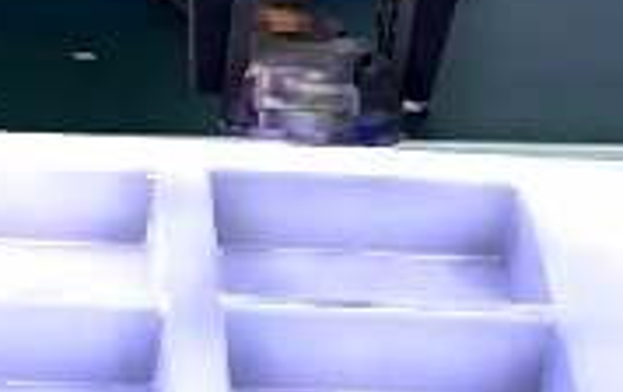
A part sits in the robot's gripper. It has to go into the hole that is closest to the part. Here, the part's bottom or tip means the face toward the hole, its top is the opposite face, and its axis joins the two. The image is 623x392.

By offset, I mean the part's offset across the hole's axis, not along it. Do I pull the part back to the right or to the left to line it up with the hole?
right
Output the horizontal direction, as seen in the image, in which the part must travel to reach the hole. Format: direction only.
right
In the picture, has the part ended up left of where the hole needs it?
Yes
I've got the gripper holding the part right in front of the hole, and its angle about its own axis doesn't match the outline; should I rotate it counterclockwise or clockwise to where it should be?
Rotate it 4° counterclockwise.
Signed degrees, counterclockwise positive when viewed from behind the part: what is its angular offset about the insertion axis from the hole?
-4
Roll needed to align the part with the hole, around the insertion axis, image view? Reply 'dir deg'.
ccw 4
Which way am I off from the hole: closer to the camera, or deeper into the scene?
Deeper into the scene.
